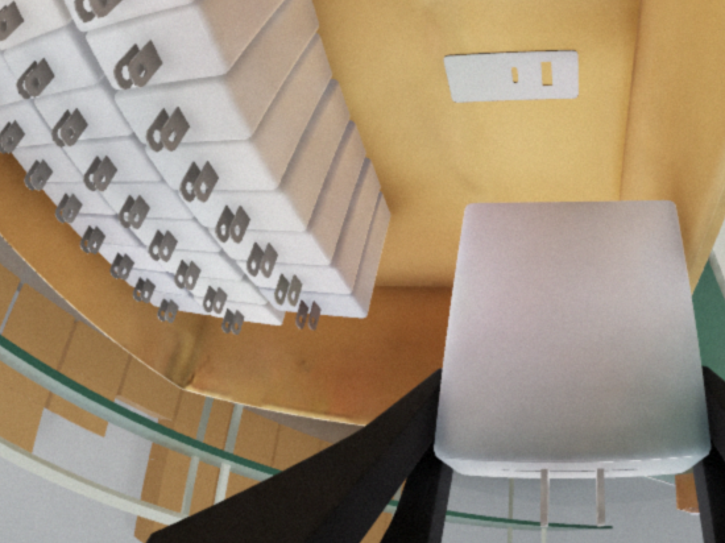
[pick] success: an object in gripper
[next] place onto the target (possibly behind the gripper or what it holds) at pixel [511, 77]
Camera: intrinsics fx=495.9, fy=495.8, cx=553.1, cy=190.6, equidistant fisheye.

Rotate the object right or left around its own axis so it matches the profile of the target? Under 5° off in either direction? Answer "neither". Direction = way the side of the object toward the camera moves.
neither
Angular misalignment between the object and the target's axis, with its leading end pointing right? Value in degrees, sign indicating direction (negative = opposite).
0
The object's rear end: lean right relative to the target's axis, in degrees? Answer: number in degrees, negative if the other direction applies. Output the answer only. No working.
0
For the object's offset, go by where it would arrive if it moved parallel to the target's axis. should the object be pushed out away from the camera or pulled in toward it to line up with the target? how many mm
pushed out away from the camera, 8 mm
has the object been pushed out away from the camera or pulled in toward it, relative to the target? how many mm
pulled in toward the camera, 8 mm
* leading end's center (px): x=570, y=231
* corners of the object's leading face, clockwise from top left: x=462, y=202, x=677, y=199, x=663, y=255, x=478, y=258
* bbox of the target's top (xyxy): [441, 50, 578, 103]
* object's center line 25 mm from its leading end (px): x=571, y=316
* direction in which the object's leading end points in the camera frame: [0.01, -0.76, 0.65]
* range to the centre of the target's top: 19.3 cm
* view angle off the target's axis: 37°
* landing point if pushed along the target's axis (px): x=567, y=62
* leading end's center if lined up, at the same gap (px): x=493, y=245
